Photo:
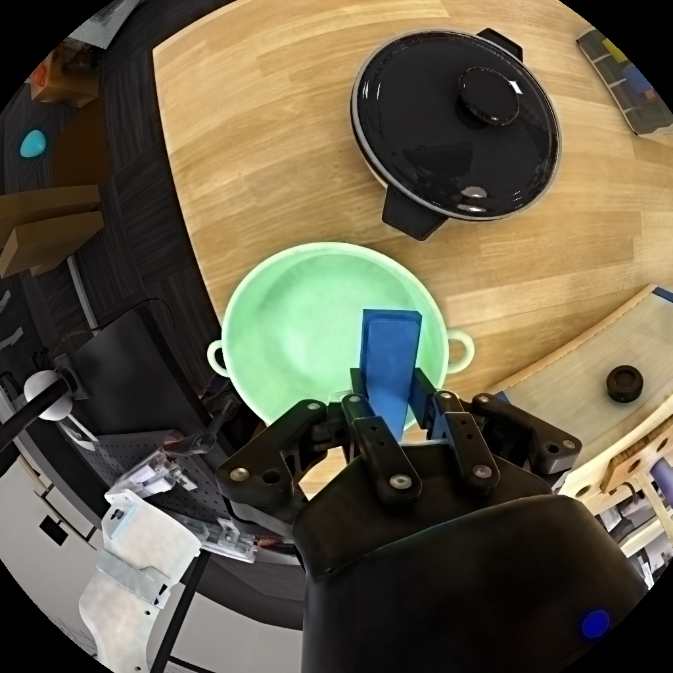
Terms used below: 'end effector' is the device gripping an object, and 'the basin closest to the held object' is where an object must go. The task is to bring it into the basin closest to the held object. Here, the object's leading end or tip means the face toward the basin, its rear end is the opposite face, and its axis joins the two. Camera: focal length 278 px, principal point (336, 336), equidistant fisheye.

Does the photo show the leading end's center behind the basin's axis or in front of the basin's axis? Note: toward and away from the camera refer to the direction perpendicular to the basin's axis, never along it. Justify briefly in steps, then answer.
Leading end at (383, 383), basin at (328, 365)
Gap along the axis ≈ 8.0 mm
Pushed straight in, it lands at (382, 376)
Its miss has a component of 5.6 px away from the viewer
Scale that way ≈ 1.32 px/mm
Offset = 5.6 / 1.32 = 4.2 mm
Answer: Behind
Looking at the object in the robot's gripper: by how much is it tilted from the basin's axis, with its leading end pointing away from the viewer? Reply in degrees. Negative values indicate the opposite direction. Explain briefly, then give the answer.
Leading end at (383, 383)
10 mm back along its center line: (385, 392)
If it were straight, that would be at (383, 392)
The difference has a component of 0.9 px toward the viewer
At about 1.37 px/mm, that's 0.9 / 1.37 = 0.7 mm
Its rear end leans asin(0.7 / 10) = 4° that way, so its leading end points away from the viewer
Answer: 4
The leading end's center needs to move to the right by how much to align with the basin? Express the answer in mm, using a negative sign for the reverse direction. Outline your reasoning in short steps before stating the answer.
Leading end at (383, 383), basin at (328, 365)
Gap along the axis ≈ 8.0 mm
Pushed straight in, it lands at (382, 376)
Its miss has a component of 55.2 px to the right
Scale that way ≈ 1.54 px/mm
Offset = 55.2 / 1.54 = 35.8 mm
Answer: -35.8
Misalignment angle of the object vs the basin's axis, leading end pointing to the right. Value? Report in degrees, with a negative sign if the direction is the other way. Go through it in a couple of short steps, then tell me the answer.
Leading end at (383, 383)
10 mm back along its center line: (385, 392)
If it were straight, that would be at (383, 392)
The difference has a component of 2.2 px to the right
At about 1.66 px/mm, that's 2.2 / 1.66 = 1.3 mm
Its rear end leans asin(1.3 / 10) = 7° that way, so its leading end points to the left
Answer: -7
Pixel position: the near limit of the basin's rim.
(335, 249)
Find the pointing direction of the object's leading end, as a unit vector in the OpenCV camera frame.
[-0.01, -0.36, 0.93]
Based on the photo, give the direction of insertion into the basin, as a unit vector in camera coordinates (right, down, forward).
[0.12, -0.40, 0.91]
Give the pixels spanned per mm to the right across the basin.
1.5
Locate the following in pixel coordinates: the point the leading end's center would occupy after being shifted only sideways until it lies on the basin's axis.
(326, 371)
